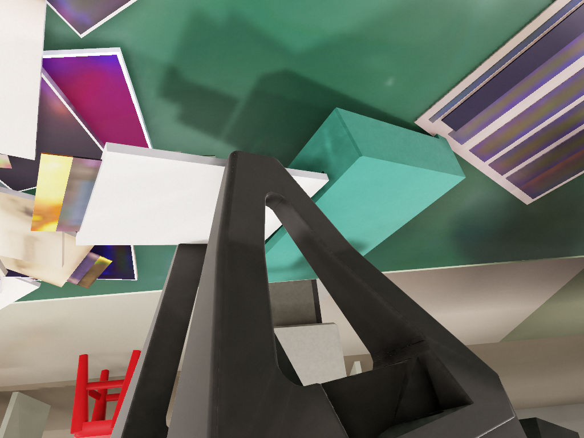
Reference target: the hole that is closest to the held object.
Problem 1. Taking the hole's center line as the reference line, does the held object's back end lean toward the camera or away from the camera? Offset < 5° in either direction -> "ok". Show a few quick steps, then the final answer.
If it were straight, the held object would be seen about 52° from end-on
It's seen about 53° from end-on
Its back end leans 53 - 52 = 1° away from the camera, so its leading end points toward the camera
Answer: ok

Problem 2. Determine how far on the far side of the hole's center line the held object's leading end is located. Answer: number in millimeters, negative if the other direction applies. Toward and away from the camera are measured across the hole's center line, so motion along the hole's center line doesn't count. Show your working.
Leading end at [290, 212], hole at [288, 214]
Gap along the axis ≈ 1.5 mm
Pushed straight in, it lands at [293, 213]
Its miss has a component of 5.2 px toward the camera
Scale that way ≈ 1.72 px/mm
Offset = 5.2 / 1.72 = 3.0 mm
Answer: -3.0

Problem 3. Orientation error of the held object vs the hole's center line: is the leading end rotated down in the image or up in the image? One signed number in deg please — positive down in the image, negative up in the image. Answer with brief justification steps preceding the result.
Leading end at [290, 212]
50 mm back along its center line: [143, 204]
If it were straight, that would be at [144, 204]
The difference has a component of 0.1 px down in the image
At about 3.69 px/mm, that's 0.1 / 3.69 = 0.0 mm
Its back end leans asin(0.0 / 50) = 0° that way
Answer: 0
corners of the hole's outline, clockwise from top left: [323, 170], [326, 178], [260, 249], [257, 242]
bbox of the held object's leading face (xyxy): [259, 174, 328, 243]
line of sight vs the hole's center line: 52°
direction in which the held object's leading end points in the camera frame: [0.79, 0.04, 0.61]
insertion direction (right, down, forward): [0.79, 0.04, 0.62]
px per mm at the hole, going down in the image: 2.8
